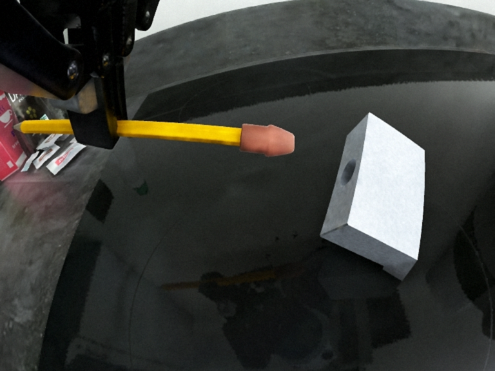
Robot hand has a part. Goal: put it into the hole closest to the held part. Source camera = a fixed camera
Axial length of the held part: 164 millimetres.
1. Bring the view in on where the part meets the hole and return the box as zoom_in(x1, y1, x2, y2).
zoom_in(190, 0, 420, 230)
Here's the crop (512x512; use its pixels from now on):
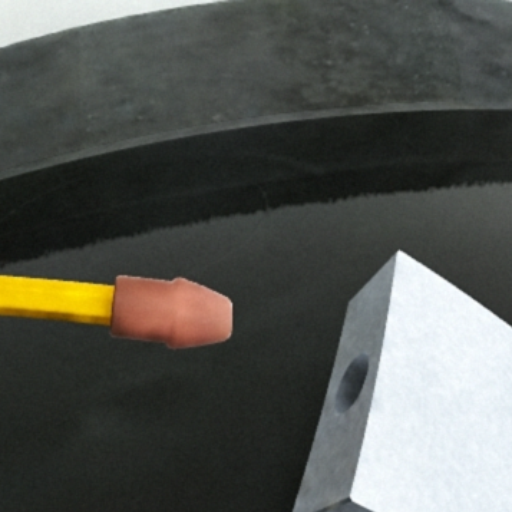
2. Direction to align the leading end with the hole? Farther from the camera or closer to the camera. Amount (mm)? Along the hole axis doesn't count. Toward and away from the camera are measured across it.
6 mm farther
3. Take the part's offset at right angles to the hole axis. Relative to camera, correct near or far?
Far
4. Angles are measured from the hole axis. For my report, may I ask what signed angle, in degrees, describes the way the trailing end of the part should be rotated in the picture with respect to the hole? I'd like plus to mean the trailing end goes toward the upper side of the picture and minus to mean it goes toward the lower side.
+19°
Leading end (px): (230, 319)
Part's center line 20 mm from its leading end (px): (125, 307)
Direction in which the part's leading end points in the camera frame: [0.99, 0.11, 0.02]
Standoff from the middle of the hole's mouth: 29 mm
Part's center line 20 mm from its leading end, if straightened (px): (135, 273)
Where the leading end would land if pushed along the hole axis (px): (359, 389)
